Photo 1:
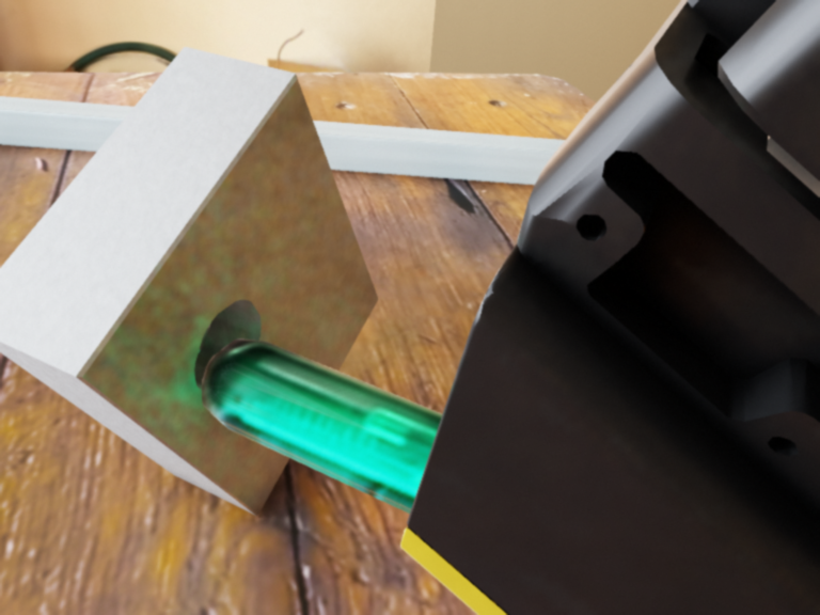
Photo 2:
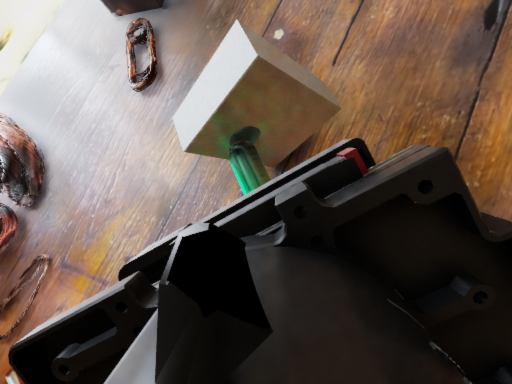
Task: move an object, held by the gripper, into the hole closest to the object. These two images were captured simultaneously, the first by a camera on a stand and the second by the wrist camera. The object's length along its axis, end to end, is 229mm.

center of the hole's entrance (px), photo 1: (229, 348)
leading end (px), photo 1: (216, 370)
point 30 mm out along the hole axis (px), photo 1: (355, 400)
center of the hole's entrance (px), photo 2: (245, 138)
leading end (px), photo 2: (238, 144)
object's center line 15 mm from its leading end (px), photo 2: (246, 163)
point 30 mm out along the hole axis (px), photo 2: (262, 176)
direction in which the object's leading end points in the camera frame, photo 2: [-0.38, -0.85, 0.36]
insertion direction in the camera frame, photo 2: [-0.37, -0.85, 0.39]
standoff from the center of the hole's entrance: 1.2 mm
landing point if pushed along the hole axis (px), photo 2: (237, 143)
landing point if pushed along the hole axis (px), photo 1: (211, 368)

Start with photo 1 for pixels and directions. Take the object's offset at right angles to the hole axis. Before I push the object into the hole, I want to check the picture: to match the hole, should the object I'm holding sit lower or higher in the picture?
higher

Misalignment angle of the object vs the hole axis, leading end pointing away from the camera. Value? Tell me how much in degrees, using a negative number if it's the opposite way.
-2

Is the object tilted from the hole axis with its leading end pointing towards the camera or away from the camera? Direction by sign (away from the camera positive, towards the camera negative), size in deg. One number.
-2

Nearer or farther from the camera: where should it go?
farther

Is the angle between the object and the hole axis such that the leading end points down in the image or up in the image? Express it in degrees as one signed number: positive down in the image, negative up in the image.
-1

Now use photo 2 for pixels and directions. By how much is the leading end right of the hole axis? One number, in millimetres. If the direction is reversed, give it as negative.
-5.8

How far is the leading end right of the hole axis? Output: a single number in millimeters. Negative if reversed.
-5.8
